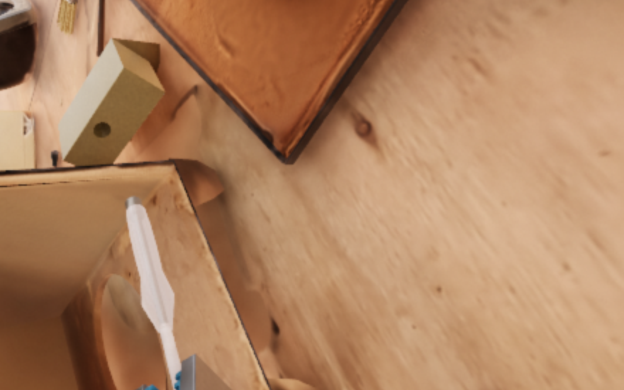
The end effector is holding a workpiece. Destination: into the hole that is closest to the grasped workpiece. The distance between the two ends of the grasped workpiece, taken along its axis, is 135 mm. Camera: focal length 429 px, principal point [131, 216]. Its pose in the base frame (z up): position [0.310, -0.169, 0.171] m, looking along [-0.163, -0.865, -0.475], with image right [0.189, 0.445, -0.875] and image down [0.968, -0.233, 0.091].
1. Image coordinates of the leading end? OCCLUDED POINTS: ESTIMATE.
[133, 202]
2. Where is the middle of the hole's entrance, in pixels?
[102, 130]
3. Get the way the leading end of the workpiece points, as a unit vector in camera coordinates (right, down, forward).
[-0.16, -0.65, 0.74]
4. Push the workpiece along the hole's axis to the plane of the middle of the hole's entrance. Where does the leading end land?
[111, 127]
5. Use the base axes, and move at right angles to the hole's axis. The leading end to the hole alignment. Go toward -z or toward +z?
+z
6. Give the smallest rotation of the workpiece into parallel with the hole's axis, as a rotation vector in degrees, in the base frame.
[-1, 2, -1]
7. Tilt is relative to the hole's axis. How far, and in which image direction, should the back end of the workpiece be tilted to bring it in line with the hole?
2° to the right
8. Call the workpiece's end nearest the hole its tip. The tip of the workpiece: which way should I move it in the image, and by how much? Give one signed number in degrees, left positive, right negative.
2°
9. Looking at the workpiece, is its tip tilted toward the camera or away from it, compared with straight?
away
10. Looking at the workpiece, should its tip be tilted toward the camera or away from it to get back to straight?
toward
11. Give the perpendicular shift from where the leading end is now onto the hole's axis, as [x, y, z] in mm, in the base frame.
[0.4, -2.7, 5.1]
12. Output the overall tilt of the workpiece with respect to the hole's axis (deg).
2°
